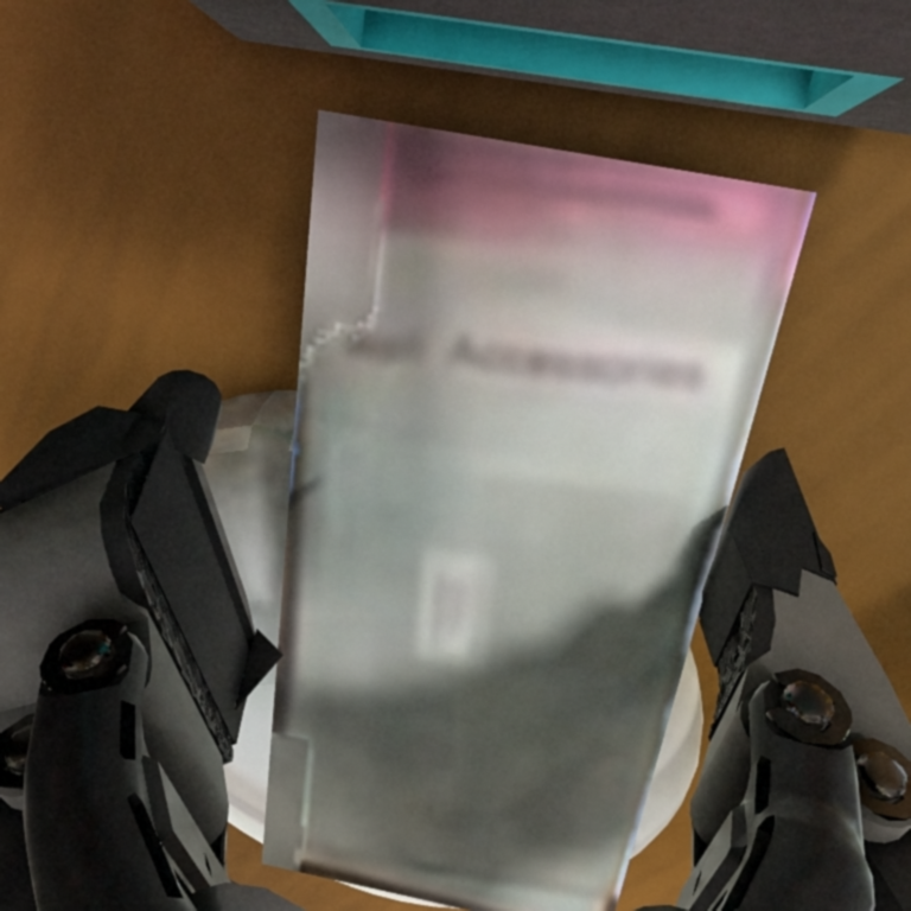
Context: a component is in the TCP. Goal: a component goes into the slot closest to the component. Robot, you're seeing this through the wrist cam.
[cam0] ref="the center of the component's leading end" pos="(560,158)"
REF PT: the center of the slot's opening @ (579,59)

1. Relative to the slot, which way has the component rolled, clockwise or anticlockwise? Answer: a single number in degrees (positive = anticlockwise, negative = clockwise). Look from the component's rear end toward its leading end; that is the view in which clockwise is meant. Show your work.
Across its leading end, its midline runs from (336,120) to (793,197)
Matched to the slot, that would run from (337,121) to (795,196)
So it's rolled about 1° clockwise
So: -1
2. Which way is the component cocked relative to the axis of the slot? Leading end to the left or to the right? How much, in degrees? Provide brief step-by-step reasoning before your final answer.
Leading end at (560,158)
50 mm back along its center line: (501,463)
If it were straight, that would be at (504,467)
The difference has a component of 3.7 px to the left
At about 5.8 px/mm, that's 3.7 / 5.8 = 0.6 mm
Its rear end leans asin(0.6 / 50) = 1° that way, so its leading end points to the right
So: 1 degree right
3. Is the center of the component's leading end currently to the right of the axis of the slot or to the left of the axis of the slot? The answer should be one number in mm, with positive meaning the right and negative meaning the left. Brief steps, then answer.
Leading end at (560,158), slot at (579,59)
Gap along the axis ≈ 13.7 mm
Pushed straight in, it lands at (578,60)
Its miss has a component of 0.5 px to the left
Scale that way ≈ 6.77 px/mm
Offset = 0.5 / 6.77 = 0.1 mm
So: -0.1
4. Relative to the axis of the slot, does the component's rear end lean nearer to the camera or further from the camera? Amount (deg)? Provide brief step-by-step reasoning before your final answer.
Leading end at (560,158)
50 mm back along its center line: (501,463)
If it were straight, that would be at (504,467)
The difference has a component of 2.9 px further from the camera
At about 1.51 px/mm, that's 2.9 / 1.51 = 1.9 mm
Its rear end leans asin(1.9 / 50) = 2° that way, so its leading end points nearer to the camera
So: 2 degrees further
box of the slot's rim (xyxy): [325, 4, 854, 109]
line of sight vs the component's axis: 84 degrees
